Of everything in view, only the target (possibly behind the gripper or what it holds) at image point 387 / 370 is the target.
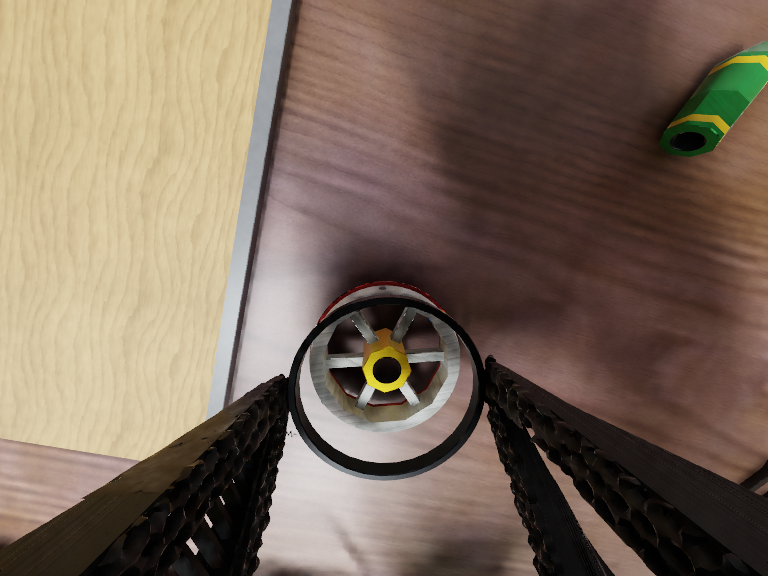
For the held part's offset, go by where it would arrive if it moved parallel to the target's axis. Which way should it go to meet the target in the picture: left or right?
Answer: Right
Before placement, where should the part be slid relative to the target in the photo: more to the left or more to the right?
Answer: It should be slid more to the right.
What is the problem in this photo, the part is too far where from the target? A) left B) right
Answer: A
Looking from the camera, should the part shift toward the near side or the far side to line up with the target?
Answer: Near side
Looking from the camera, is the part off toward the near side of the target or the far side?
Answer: Far side
